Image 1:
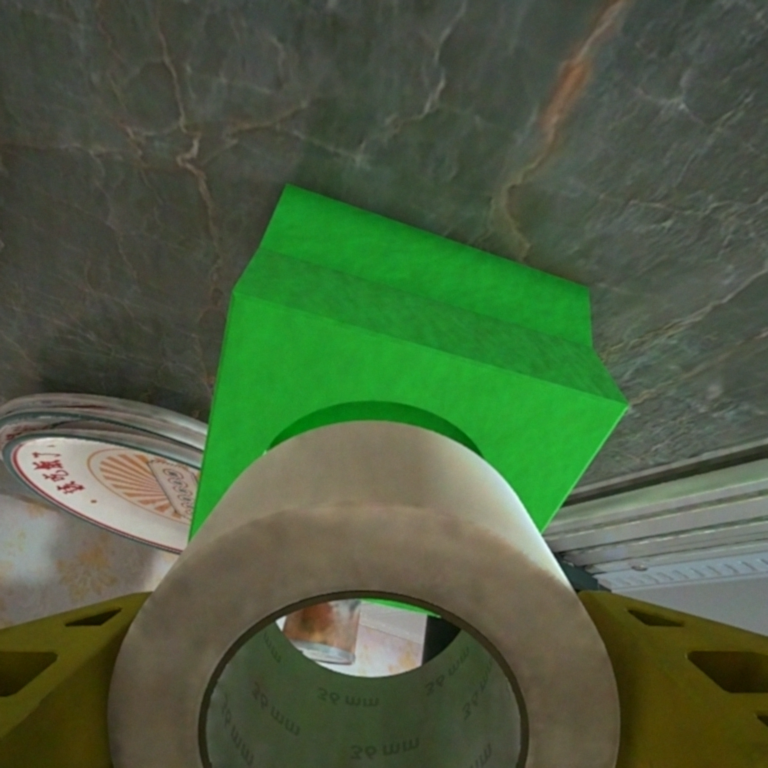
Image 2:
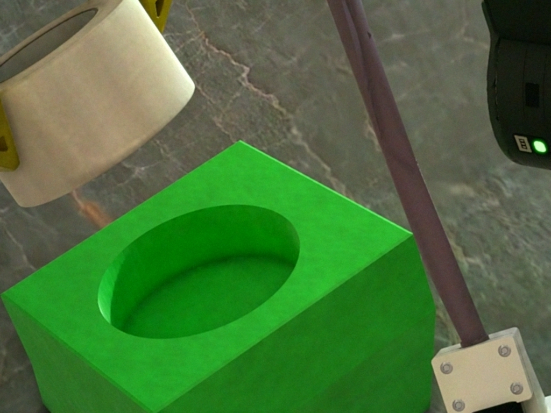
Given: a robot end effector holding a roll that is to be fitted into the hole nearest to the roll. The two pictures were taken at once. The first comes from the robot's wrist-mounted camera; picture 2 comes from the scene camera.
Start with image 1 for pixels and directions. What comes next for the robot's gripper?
Tilt the roll's tail end 21° away from the camera, pivoting on its leading end. Move the roll 21.0 mm away from the camera. Then push it straight in.
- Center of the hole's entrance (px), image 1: (373, 497)
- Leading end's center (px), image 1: (370, 584)
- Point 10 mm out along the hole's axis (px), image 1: (372, 524)
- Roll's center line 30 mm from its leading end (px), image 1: (365, 702)
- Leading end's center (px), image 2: (106, 143)
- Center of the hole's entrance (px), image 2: (198, 269)
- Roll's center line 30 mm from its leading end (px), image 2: (51, 65)
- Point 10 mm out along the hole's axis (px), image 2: (188, 244)
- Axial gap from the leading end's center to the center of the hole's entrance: 45.1 mm
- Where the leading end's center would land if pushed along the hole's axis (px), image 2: (151, 256)
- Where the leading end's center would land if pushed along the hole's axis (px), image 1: (376, 439)

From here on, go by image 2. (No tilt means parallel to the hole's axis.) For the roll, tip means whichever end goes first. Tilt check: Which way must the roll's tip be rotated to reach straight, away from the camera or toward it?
The tip must be rotated 17° away from the camera.

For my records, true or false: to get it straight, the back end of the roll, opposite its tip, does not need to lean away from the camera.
True

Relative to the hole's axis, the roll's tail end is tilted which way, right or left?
Left

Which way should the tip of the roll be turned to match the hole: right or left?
Left
